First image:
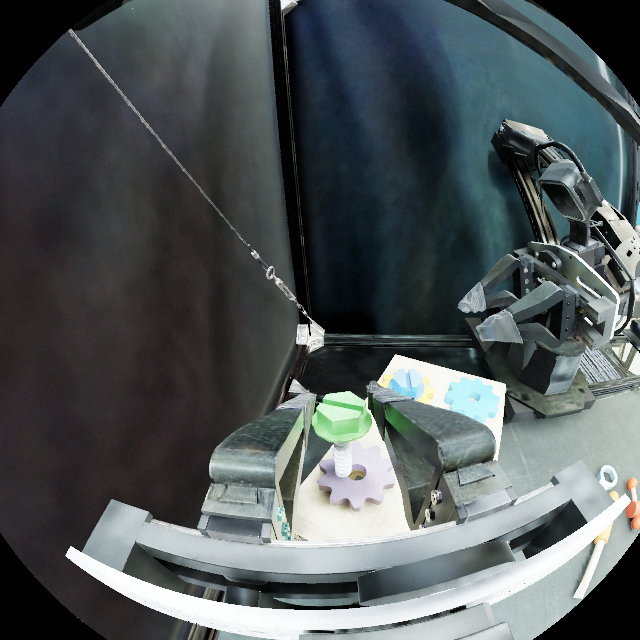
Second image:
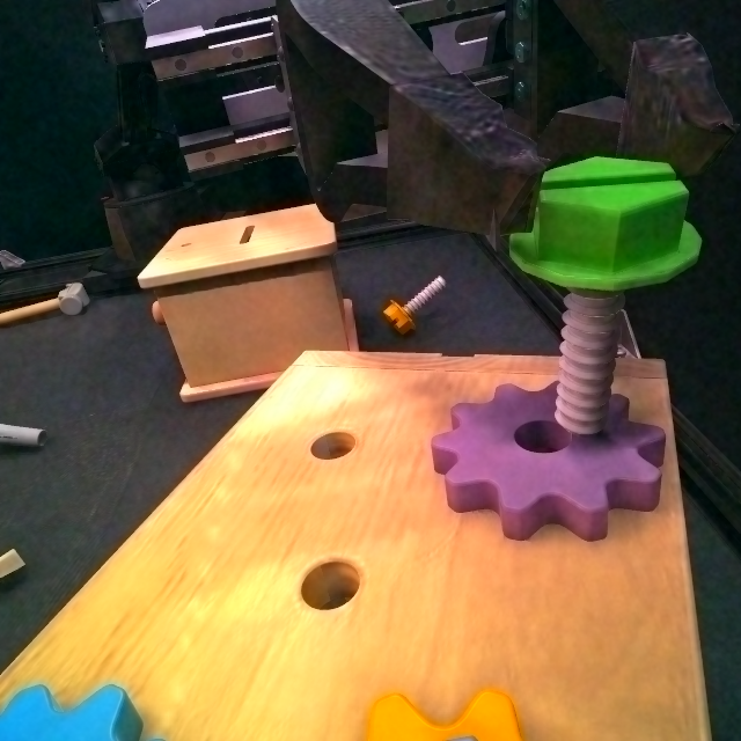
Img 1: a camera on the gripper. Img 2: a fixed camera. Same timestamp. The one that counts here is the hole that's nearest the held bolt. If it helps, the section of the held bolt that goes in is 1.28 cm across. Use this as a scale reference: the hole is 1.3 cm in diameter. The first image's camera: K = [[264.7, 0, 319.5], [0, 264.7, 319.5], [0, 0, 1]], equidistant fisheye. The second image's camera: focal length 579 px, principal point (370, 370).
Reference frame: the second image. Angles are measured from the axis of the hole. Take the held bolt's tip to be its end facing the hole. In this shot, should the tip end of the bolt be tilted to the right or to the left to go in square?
It should be tilted to the right.
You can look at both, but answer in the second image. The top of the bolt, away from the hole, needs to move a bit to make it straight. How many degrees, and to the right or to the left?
4° to the left
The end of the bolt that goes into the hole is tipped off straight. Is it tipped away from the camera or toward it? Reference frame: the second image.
away
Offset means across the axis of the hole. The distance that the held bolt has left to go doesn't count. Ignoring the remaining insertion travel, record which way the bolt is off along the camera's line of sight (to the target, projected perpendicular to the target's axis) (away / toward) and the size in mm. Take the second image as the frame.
Away, 4 mm
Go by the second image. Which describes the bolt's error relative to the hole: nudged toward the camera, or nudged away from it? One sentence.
It's nudged away from the camera.
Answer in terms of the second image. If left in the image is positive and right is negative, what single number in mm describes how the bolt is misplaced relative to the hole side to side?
-8 mm
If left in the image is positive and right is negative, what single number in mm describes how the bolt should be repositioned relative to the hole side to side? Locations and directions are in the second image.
+8 mm
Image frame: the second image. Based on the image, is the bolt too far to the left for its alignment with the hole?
No
